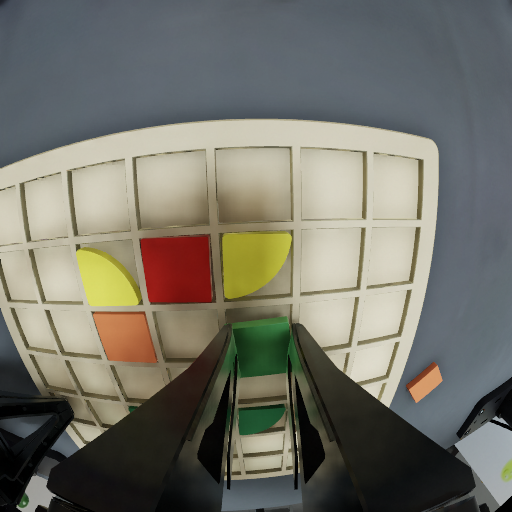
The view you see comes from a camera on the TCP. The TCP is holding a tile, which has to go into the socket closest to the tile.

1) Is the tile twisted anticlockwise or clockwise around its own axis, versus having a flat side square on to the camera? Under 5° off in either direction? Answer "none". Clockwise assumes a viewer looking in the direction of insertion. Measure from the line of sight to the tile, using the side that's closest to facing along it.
Anticlockwise
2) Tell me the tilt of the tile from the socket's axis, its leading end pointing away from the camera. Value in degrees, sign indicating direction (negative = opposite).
+2
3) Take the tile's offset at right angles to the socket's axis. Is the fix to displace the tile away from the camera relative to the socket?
No
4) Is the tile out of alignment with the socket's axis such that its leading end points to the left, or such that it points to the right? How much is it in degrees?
6° right
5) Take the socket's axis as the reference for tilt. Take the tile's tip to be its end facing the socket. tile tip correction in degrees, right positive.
-6
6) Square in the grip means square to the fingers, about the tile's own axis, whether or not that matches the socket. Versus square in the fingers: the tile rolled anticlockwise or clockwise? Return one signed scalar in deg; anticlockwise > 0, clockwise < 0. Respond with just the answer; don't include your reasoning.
+8
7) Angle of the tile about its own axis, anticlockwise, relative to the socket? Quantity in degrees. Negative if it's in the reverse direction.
+7
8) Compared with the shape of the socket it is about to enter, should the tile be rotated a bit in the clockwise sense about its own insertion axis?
Yes
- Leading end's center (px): [259, 345]
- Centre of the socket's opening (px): [259, 334]
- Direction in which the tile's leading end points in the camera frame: [0.02, -0.26, 0.96]
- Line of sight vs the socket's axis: 34°
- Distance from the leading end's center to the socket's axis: 3.3 mm
